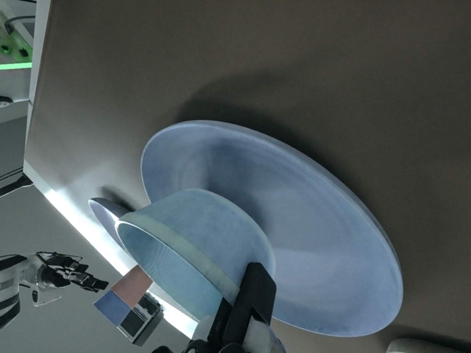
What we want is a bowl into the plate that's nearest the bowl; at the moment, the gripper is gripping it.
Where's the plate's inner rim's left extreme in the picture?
(143, 174)
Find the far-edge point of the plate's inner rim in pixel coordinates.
(211, 275)
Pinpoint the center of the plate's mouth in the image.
(236, 246)
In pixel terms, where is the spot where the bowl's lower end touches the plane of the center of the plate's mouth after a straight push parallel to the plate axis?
(224, 230)
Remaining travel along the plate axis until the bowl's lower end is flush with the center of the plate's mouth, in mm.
2.7 mm
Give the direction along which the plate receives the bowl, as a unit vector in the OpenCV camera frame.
[0.52, -0.55, 0.65]
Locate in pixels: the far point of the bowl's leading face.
(212, 250)
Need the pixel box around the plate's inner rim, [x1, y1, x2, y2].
[143, 127, 398, 333]
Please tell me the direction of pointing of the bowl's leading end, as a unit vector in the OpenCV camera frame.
[0.52, -0.55, 0.65]
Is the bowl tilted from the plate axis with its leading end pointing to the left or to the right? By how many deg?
0°
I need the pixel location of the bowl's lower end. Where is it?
(222, 232)
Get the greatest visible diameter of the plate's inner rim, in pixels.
294
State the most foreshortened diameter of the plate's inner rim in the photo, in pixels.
144
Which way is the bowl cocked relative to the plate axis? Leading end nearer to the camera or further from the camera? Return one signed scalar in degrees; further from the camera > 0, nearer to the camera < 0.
0
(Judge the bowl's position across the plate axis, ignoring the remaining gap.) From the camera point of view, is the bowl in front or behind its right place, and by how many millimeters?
In front, 10.6 mm
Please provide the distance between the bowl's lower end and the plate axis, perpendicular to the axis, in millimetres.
18.9
